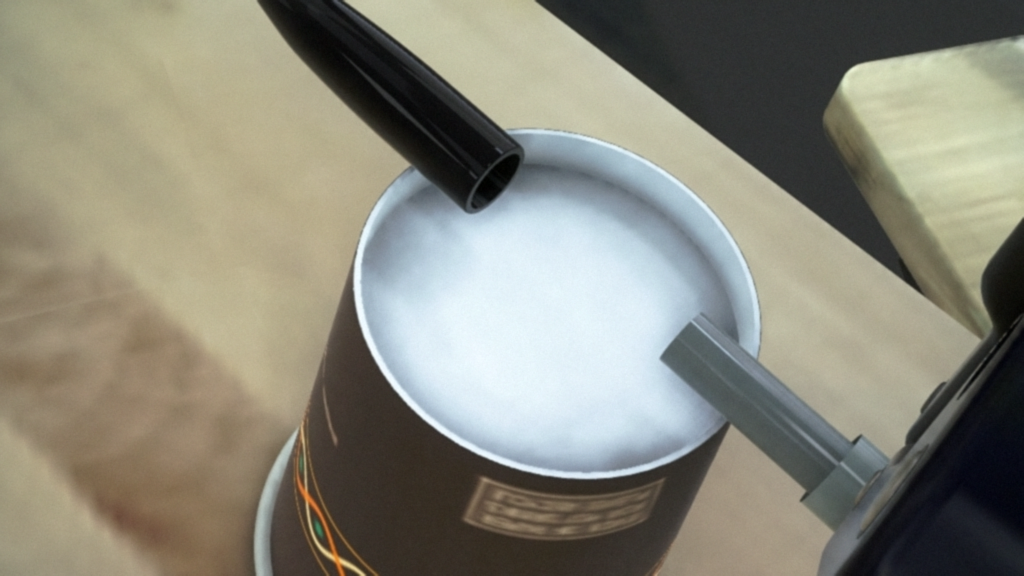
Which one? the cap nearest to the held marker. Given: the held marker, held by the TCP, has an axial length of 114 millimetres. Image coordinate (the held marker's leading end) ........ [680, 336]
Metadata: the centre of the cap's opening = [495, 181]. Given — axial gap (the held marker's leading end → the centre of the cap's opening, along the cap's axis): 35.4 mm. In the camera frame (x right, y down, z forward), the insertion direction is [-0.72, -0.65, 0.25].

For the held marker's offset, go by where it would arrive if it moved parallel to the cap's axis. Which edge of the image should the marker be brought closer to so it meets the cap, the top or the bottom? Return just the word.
bottom
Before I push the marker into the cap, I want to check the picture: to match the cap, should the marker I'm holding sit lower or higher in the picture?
lower
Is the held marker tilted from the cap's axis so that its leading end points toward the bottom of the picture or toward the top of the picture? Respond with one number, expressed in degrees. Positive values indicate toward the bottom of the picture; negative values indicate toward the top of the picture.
0
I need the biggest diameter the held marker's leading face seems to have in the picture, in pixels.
64 px
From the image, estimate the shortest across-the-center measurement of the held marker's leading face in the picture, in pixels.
6 px
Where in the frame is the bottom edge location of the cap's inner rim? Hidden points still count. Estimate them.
[472, 208]
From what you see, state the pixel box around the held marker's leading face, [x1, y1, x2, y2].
[659, 312, 701, 359]
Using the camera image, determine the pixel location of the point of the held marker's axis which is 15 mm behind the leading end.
[763, 408]
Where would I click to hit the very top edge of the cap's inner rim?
[519, 154]
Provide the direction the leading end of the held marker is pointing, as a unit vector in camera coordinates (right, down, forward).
[-0.72, -0.66, 0.22]
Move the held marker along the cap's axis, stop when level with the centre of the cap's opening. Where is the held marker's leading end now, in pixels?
[499, 178]
